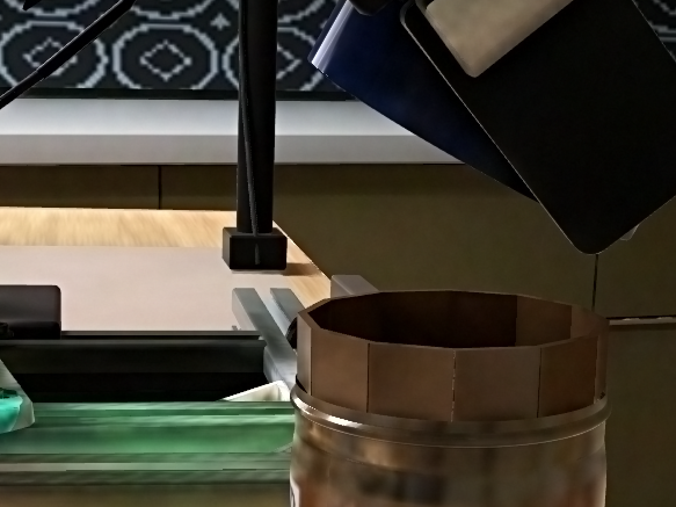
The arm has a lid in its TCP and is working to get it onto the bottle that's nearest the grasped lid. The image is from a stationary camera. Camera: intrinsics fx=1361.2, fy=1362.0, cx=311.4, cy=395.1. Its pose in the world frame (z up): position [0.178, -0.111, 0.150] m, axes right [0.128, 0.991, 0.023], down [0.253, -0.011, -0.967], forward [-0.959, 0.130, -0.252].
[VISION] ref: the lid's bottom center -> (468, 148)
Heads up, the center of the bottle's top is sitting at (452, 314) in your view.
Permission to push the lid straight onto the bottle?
Not yet. Tilt the lid's upper end 27° left, pivoting on its bottom. Move the lid 0.11 cm left and 0.22 cm farther from the camera. Then push it straight on.

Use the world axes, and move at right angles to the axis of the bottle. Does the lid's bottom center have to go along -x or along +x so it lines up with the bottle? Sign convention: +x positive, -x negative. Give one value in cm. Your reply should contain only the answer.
-0.24

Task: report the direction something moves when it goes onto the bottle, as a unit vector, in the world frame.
[0.00, 0.00, -1.00]

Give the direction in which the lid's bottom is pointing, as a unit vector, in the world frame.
[-0.12, -0.44, -0.89]

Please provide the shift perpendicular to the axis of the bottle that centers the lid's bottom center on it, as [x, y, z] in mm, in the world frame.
[-2.4, -0.5, 0.0]
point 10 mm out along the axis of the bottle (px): (456, 245)
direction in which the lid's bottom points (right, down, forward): [-0.47, 0.84, 0.28]
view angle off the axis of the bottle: 79°
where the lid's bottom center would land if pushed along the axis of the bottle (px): (460, 317)
